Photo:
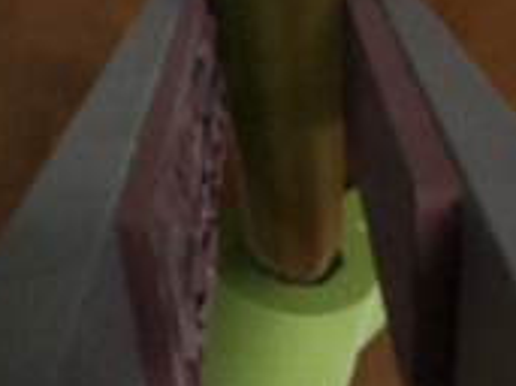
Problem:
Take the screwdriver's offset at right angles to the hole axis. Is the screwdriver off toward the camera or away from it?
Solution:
toward
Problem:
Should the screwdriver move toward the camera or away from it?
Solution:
away
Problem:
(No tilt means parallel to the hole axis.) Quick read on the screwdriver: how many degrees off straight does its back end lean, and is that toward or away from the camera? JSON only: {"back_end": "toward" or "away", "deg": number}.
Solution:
{"back_end": "toward", "deg": 10.2}
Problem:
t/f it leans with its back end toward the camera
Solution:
true
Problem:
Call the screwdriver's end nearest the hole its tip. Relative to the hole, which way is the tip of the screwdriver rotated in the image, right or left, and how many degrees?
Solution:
Right, 10.4 degrees
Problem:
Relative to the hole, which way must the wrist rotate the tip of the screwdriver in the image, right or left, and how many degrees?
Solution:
Left, 10.4 degrees
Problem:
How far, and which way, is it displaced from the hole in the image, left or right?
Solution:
1.0 mm right
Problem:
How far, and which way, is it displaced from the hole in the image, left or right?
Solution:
1.0 mm right
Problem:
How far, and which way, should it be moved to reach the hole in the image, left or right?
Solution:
1.0 mm left
